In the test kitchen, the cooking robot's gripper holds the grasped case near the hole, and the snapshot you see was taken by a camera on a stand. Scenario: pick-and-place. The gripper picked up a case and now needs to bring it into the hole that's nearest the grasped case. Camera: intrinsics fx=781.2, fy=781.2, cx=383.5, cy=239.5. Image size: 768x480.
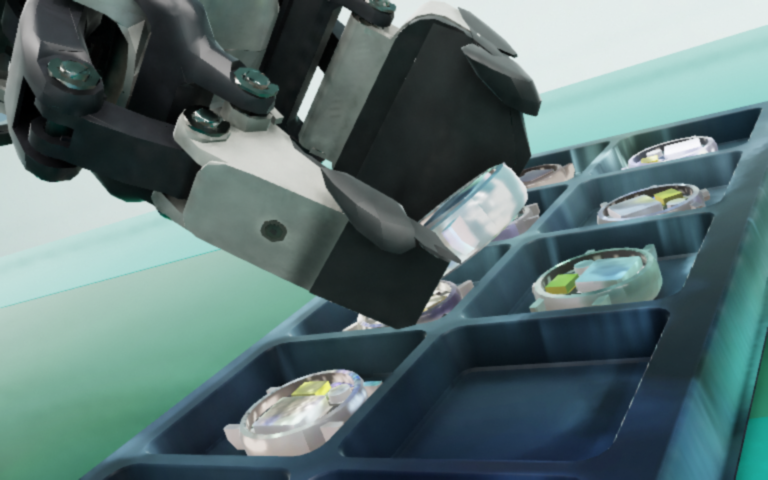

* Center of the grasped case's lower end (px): (466, 247)
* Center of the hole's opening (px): (507, 378)
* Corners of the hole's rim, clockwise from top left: (447, 327), (673, 306), (604, 460), (329, 456)
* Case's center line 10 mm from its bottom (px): (438, 213)
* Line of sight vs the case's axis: 82°
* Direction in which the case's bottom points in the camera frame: [0.63, 0.77, 0.07]
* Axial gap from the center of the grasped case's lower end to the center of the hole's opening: 32.1 mm
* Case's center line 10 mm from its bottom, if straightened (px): (452, 206)
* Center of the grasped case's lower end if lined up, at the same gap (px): (465, 251)
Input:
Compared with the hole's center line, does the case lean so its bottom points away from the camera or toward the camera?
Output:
Toward
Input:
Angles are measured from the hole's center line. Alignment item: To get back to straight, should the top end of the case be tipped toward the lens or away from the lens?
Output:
The top end should be tipped 7° toward the lens.
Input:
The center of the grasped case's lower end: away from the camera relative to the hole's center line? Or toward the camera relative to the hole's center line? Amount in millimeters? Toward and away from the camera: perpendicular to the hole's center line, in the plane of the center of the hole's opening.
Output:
2.8 mm away
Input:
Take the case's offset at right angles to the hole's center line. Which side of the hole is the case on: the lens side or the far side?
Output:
the far side
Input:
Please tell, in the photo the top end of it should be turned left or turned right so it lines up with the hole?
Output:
right
